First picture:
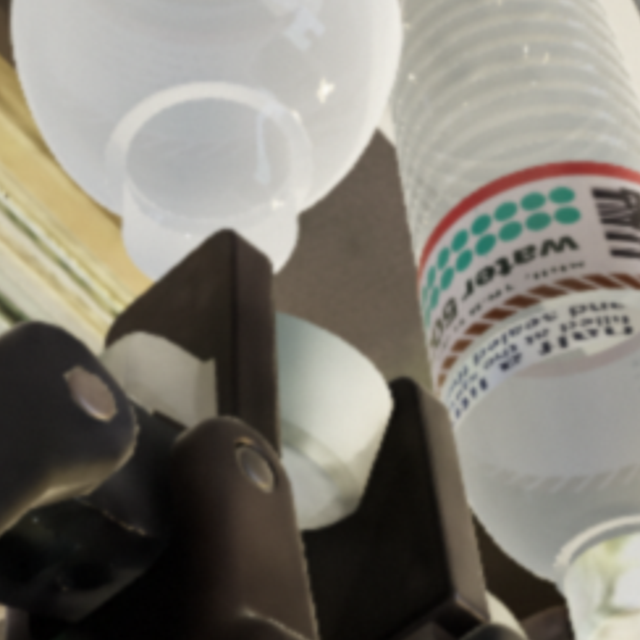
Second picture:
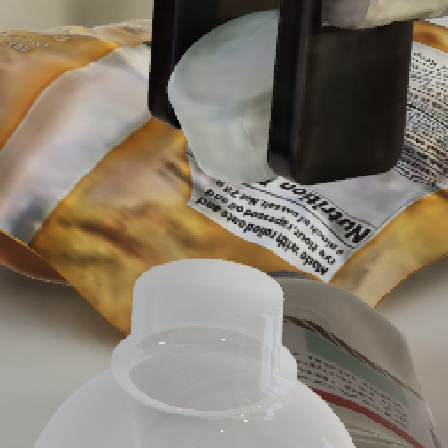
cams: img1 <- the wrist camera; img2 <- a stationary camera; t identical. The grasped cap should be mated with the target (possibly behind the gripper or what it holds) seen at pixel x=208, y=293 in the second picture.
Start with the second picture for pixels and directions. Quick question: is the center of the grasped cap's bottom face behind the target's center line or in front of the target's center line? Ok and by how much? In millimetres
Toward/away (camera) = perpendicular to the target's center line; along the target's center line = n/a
behind, 2 mm
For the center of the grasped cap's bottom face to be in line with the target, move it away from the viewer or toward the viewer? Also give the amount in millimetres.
toward, 2 mm
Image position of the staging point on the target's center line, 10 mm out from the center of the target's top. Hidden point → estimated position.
(212, 238)
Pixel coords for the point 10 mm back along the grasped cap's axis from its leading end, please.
(255, 78)
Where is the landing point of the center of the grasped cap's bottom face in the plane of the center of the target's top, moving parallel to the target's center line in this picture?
(265, 291)
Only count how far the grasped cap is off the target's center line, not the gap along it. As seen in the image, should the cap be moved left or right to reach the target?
Left
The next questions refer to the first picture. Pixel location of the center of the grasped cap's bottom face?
(284, 375)
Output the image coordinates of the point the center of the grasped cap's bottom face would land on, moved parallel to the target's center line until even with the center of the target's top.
(274, 215)
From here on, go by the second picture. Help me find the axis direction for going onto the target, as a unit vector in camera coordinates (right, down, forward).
[-0.02, 0.89, 0.45]
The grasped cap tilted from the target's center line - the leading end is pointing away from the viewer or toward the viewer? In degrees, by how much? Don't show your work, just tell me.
away, 10°
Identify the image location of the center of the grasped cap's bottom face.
(276, 127)
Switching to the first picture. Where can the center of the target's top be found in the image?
(209, 232)
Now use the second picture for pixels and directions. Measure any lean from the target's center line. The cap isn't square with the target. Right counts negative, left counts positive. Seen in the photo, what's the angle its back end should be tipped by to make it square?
-23°
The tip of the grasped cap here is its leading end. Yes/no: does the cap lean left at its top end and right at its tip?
yes
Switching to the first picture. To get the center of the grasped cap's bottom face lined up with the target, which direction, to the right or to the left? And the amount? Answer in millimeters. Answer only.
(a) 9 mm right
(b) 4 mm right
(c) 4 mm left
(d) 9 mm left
d
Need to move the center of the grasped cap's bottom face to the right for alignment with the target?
no
